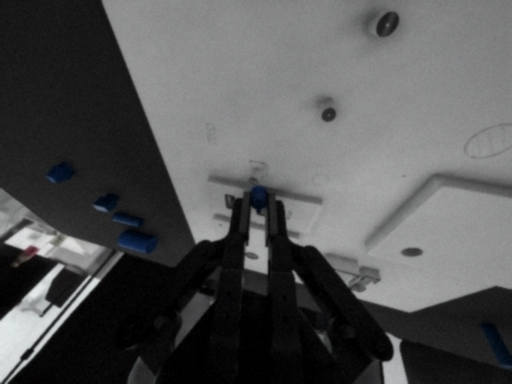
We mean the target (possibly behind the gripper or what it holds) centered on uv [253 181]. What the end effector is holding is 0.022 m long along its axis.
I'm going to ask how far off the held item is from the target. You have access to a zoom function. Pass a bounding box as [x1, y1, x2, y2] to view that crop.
[220, 150, 320, 250]
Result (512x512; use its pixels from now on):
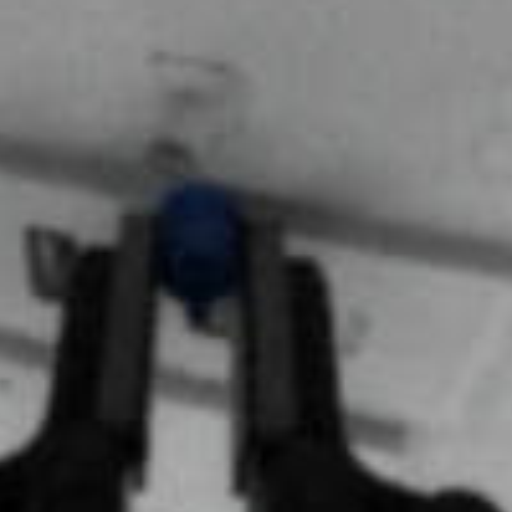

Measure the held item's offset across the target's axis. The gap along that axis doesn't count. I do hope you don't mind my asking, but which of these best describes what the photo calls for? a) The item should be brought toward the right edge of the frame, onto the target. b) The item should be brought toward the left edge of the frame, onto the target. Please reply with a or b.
b

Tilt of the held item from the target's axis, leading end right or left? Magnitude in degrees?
12° left

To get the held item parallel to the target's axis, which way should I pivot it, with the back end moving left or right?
left

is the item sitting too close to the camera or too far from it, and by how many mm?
too far from the camera, 3.9 mm

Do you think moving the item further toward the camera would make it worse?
No

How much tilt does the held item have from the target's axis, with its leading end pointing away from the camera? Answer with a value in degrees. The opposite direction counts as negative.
-1
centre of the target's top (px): [170, 162]
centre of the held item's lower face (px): [198, 209]
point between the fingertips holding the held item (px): [197, 285]
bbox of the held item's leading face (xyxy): [156, 180, 241, 236]
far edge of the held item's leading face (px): [188, 235]
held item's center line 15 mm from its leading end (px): [196, 281]
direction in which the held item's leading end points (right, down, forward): [0.04, -0.76, 0.65]
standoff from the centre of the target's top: 4.5 mm
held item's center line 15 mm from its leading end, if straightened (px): [177, 274]
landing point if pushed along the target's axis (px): [204, 191]
